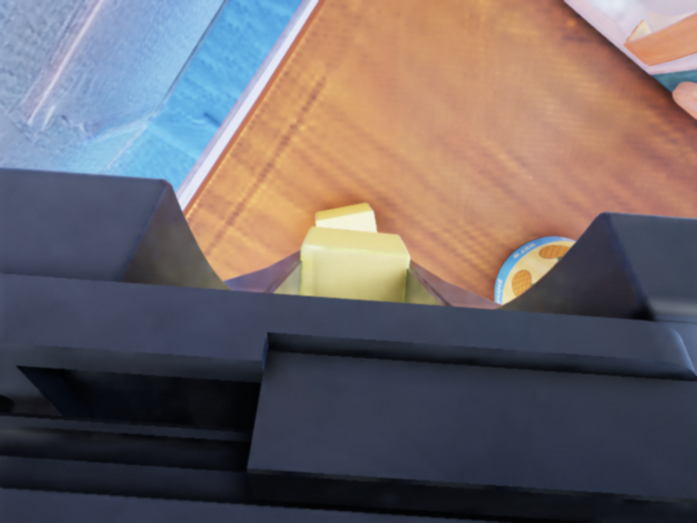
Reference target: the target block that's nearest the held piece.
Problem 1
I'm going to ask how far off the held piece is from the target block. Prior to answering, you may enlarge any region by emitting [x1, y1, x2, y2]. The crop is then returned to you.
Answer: [210, 140, 470, 400]
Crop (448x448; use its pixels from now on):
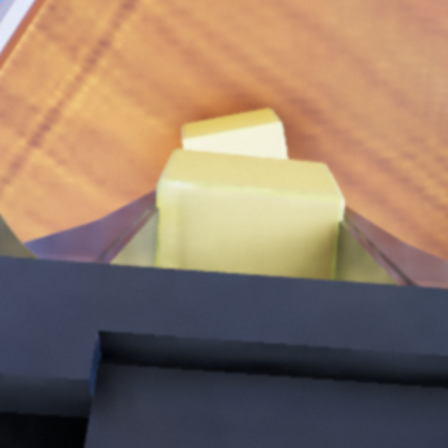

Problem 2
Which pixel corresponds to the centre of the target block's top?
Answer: (240, 177)

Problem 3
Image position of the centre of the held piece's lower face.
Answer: (243, 234)

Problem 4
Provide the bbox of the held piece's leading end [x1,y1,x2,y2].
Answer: [162, 147, 328, 318]

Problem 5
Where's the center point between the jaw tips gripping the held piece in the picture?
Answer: (240, 213)

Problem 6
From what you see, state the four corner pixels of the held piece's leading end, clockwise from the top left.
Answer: (172, 147), (328, 160), (311, 318), (162, 306)

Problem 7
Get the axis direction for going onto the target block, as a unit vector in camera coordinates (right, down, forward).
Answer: [-0.07, -0.25, 0.97]

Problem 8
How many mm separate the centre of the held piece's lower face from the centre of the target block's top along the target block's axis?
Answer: Hard to tell when looking along the axis: roughly 88 to 115 mm. A side view would help.

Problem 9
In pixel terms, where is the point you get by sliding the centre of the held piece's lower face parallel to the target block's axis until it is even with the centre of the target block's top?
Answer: (219, 146)

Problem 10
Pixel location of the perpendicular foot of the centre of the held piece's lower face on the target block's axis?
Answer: (275, 282)

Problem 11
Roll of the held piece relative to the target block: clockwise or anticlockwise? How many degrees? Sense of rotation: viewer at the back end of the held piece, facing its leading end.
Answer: 15° clockwise

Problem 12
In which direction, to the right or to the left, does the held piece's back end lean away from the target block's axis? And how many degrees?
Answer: 4° left

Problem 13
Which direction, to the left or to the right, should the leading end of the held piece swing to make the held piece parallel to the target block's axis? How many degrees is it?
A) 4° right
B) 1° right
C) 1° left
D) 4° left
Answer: D

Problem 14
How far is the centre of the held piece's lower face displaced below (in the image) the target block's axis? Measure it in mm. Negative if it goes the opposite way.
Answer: -9.5

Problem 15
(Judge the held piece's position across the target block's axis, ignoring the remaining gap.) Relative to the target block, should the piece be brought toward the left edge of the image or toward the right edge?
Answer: It should be brought toward the right edge.

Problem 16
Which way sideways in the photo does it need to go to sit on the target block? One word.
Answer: right
